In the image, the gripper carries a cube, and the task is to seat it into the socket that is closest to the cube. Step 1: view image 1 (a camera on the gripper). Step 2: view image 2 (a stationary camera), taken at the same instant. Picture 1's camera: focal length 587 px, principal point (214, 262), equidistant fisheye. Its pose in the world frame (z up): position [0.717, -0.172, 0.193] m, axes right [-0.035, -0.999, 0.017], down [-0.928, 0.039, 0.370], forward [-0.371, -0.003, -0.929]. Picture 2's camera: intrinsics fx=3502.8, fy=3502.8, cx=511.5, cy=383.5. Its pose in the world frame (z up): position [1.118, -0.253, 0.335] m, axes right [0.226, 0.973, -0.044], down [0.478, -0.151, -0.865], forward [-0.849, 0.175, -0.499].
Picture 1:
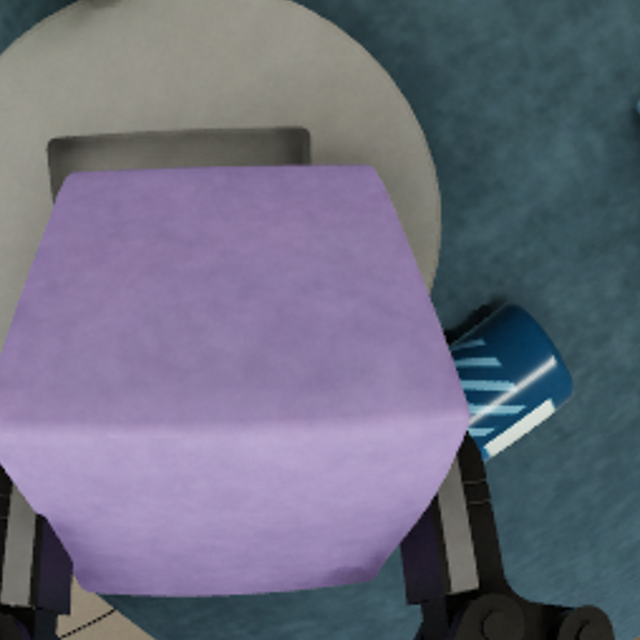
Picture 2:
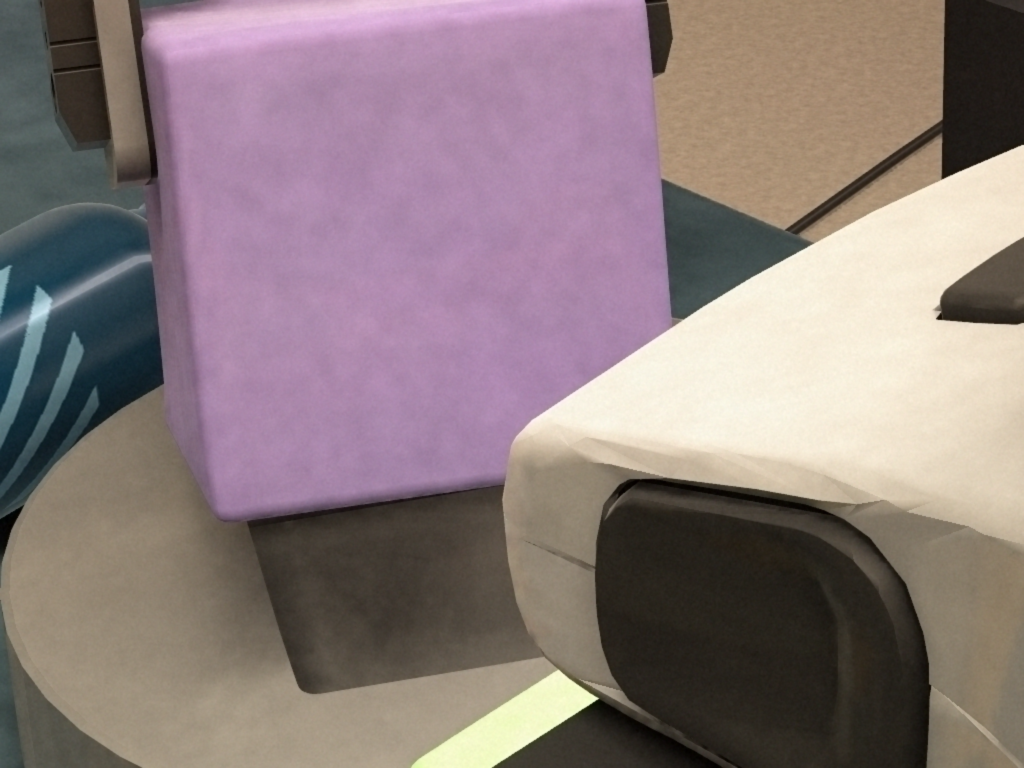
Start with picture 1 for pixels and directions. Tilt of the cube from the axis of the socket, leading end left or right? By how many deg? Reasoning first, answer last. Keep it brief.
Leading end at (223, 281)
50 mm back along its center line: (228, 448)
If it were straight, that would be at (231, 391)
The difference has a component of 1.0 px left
At about 5.29 px/mm, that's 1.0 / 5.29 = 0.2 mm
Its rear end leans asin(0.2 / 50) = 0° that way
=> 0°
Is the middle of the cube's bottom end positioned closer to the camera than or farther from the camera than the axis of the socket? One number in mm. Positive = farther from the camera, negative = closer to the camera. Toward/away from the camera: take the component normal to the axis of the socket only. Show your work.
Picture 1: leading end at (223, 281), socket at (183, 256)
Picture 2: leading end at (412, 446), socket at (484, 533)
Let g be the gap along the axis, d the offset away from picture 1's camera, and s the offset to the right in picture 1
s ≈ 10.7 mm
In picture 1 it looks 5.3 mm out along the axis: 0.36 g + 0.93 d - 0.08 s = 5.3
In picture 2 it looks 14.1 mm out along the axis: 0.84 g + 0.53 d - 0.08 s = 14.1
Solving: g = 18.0 mm, d = -0.4 mm
=> -0.4
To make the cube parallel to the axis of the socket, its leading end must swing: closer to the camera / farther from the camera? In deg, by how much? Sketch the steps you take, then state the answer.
If it were straight, the cube would be seen about 24° from end-on
It's seen about 42° from end-on
Its rear end leans 42 - 24 = 18° farther from the camera, so its leading end points closer to the camera
=> Farther, 18°
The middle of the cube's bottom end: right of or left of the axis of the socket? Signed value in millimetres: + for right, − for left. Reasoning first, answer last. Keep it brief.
Leading end at (223, 281), socket at (183, 256)
Gap along the axis ≈ 17.8 mm
Pushed straight in, it lands at (221, 255)
Its miss has a component of 37.6 px right
Scale that way ≈ 3.51 px/mm
Offset = 37.6 / 3.51 = 10.7 mm
=> 10.7
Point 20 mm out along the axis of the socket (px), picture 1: (181, 285)
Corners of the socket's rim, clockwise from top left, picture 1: (45, 138), (311, 125), (305, 360), (76, 368)
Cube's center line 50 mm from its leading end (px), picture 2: (379, 129)
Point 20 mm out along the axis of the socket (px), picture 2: (478, 425)
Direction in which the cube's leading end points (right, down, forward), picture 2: [0.09, 0.97, 0.21]
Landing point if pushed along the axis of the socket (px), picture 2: (418, 543)
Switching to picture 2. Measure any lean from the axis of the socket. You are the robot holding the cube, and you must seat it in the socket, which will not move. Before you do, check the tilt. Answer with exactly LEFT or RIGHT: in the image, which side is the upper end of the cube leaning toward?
LEFT
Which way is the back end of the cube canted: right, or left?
It's canted left.
